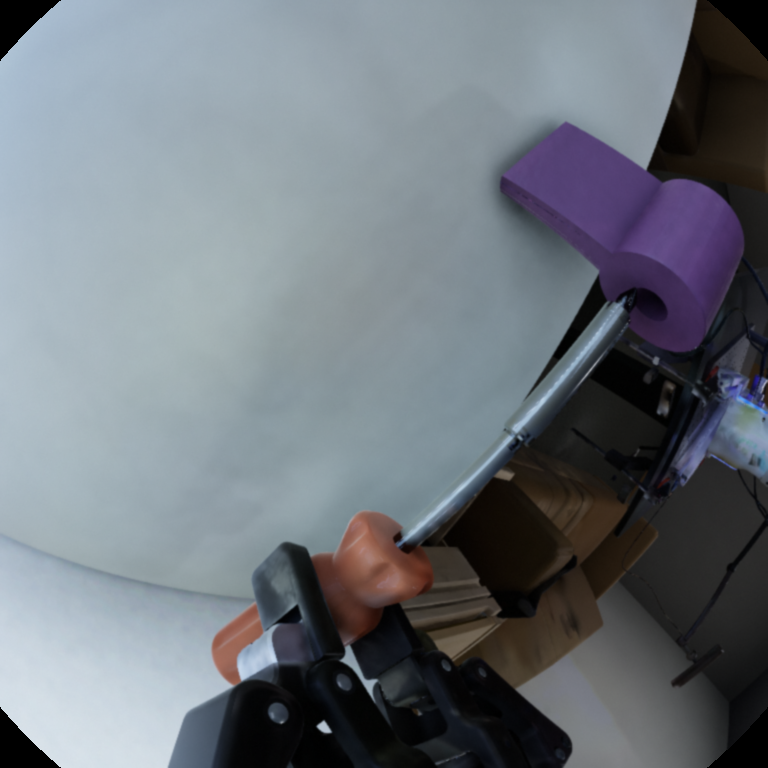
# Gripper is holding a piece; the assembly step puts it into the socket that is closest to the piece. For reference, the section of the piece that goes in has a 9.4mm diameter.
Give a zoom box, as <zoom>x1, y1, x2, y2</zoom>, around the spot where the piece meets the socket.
<zoom>560, 210, 710, 360</zoom>
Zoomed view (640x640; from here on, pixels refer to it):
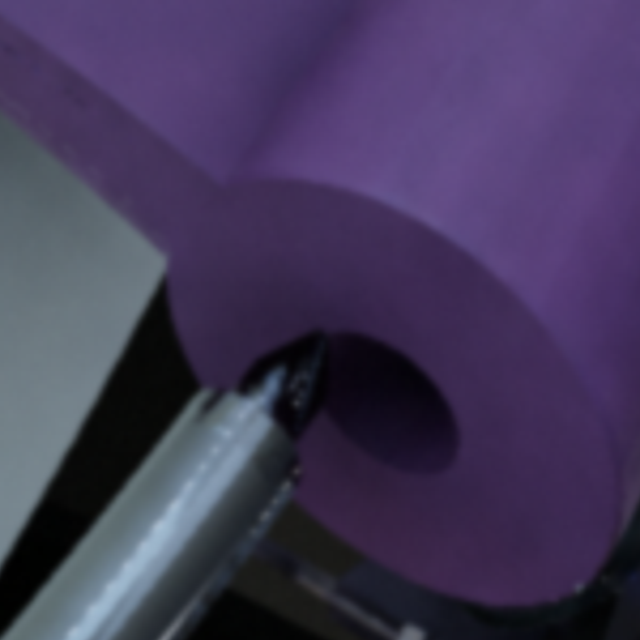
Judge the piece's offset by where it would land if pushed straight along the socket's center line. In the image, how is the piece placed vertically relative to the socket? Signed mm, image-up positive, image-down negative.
+6.5 mm
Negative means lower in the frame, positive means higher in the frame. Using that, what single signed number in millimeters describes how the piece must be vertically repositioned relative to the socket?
-6.5 mm
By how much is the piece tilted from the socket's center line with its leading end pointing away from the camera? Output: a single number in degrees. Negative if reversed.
0
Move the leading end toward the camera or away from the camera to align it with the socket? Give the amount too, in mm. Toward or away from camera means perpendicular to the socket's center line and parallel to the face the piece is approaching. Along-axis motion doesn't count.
3.1 mm away
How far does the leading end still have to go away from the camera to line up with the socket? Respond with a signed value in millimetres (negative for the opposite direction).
3.1
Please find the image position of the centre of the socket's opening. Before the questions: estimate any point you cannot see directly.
[382, 405]
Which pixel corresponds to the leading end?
[323, 334]
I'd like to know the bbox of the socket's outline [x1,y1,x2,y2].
[308, 332, 458, 474]
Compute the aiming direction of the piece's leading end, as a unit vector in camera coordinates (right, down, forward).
[0.69, -0.72, -0.07]
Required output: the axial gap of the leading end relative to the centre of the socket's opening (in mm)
0.7
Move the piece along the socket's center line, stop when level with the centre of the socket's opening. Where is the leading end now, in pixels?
[327, 327]
